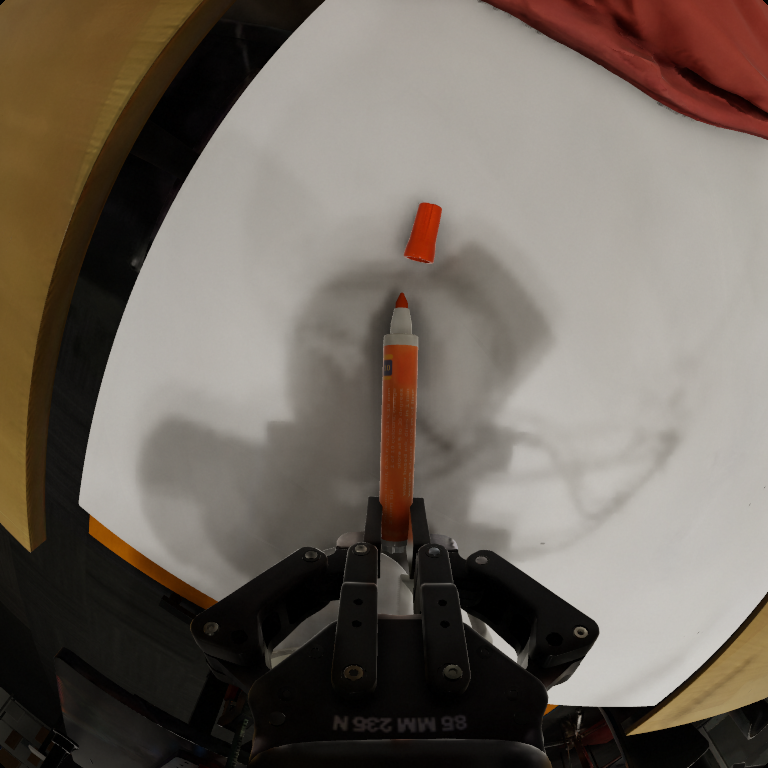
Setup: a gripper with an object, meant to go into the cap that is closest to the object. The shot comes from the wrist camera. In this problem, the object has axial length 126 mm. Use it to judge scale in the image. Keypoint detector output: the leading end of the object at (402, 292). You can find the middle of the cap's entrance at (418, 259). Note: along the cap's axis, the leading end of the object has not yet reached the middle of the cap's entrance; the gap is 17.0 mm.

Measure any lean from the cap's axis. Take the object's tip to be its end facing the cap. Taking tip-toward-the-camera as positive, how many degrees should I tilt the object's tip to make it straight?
15 degrees
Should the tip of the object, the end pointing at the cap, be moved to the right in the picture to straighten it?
Yes
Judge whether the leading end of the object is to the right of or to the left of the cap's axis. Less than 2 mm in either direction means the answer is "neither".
Left
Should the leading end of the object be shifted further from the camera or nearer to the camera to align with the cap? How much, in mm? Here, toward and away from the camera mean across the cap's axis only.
Hard to tell from this view: probably between 14 mm nearer and 2 mm further. I'd look again from closer, or from another side.
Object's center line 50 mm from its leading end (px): (399, 396)
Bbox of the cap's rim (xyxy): [406, 256, 429, 262]
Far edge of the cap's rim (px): (417, 261)
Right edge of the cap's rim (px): (429, 262)
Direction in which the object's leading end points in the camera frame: [0.03, -1.00, 0.04]
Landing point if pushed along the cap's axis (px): (410, 258)
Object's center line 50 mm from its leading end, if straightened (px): (378, 390)
